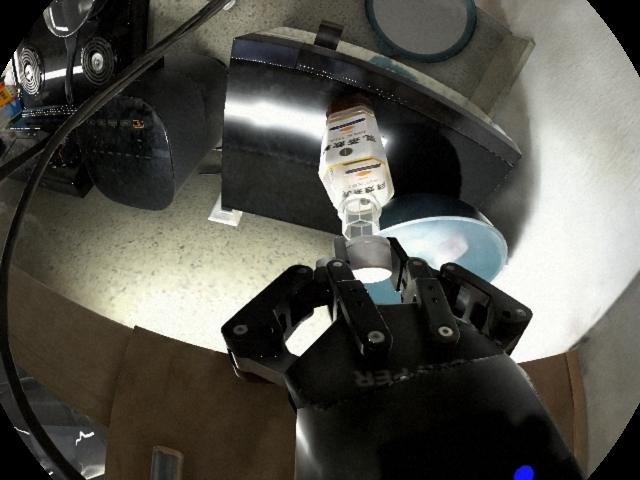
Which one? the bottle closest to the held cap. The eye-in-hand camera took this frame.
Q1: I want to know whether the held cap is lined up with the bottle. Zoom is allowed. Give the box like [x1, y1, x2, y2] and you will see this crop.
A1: [300, 200, 400, 300]
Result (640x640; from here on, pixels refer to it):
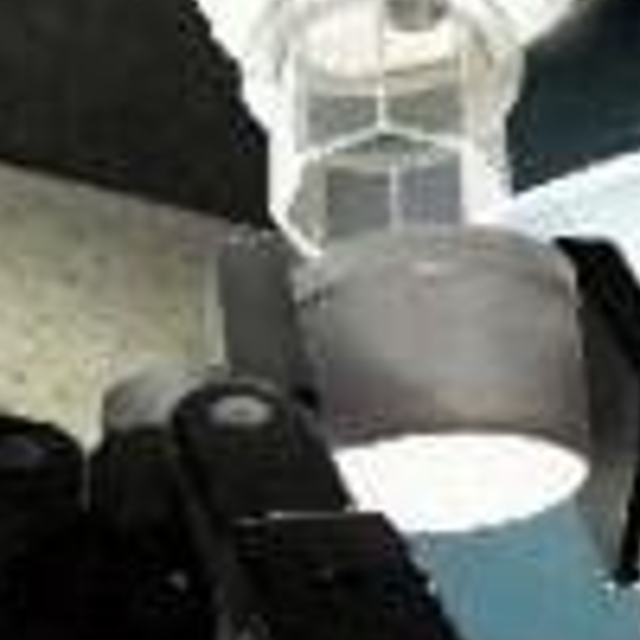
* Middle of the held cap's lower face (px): (426, 289)
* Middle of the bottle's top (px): (391, 207)
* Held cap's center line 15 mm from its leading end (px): (435, 424)
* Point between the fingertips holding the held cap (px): (408, 319)
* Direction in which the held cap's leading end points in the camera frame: [0.01, -0.90, 0.43]
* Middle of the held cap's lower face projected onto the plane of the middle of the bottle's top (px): (421, 206)
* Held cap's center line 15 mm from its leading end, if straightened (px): (432, 408)
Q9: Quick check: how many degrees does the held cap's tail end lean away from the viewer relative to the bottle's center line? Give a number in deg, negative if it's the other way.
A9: 14
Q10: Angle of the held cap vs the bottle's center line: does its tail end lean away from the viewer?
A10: Yes
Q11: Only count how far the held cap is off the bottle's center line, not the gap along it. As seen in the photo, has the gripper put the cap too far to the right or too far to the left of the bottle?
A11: It has put it too far to the right.
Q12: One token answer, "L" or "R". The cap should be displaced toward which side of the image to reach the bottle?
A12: L
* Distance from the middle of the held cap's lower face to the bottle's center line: 3.3 mm
